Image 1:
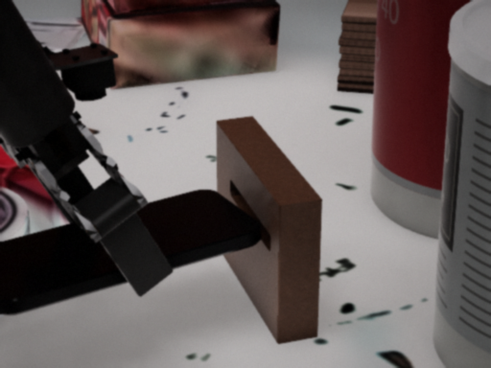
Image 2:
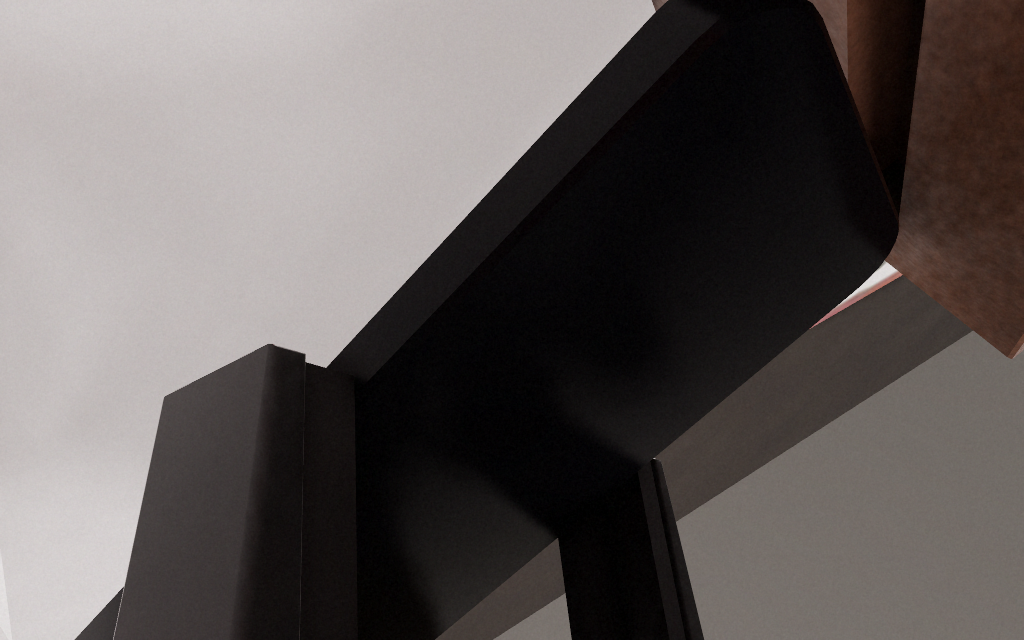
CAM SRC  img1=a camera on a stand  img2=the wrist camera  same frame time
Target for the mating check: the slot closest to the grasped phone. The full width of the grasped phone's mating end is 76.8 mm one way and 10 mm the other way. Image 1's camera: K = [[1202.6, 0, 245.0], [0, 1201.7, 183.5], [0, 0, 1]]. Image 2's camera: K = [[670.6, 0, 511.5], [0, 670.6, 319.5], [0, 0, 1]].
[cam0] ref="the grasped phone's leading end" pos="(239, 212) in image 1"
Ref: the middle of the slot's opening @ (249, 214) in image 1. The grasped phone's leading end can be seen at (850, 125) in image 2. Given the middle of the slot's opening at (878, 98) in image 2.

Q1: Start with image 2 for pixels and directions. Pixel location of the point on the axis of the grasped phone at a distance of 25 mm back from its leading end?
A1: (713, 249)
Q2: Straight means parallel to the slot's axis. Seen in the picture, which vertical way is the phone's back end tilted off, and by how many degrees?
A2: Down, 2°
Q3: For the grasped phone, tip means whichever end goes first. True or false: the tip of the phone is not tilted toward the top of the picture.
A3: False
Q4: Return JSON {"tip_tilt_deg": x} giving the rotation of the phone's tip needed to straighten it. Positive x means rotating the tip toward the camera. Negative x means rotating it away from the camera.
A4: {"tip_tilt_deg": -9}
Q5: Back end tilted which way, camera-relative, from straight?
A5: Away from the camera.
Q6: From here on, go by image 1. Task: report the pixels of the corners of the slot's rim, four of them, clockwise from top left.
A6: (230, 178), (270, 236), (270, 253), (230, 194)
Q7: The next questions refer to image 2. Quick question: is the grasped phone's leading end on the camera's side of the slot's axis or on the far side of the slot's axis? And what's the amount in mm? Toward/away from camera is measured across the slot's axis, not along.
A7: 2.0 mm to the camera's side
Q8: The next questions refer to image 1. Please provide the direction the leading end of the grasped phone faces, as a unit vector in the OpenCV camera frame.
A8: [0.89, -0.24, 0.39]
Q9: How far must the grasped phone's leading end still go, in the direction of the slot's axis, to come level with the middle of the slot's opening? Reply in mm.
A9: 6.1 mm
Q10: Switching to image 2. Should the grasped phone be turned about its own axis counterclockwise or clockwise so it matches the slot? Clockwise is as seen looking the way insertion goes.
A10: clockwise
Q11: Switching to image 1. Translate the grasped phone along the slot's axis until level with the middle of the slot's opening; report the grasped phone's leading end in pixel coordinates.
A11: (248, 211)
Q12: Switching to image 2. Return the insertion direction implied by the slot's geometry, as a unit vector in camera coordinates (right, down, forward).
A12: [0.74, -0.66, -0.13]
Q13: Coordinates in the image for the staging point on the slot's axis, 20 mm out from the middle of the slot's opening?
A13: (767, 193)
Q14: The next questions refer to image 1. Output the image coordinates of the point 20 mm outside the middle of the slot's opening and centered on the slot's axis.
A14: (217, 219)
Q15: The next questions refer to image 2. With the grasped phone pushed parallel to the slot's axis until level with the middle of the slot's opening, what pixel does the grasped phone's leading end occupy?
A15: (885, 95)
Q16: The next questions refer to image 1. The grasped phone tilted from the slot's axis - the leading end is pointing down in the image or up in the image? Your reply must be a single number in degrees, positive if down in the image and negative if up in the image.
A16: -6
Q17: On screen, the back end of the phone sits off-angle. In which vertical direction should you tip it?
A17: Up
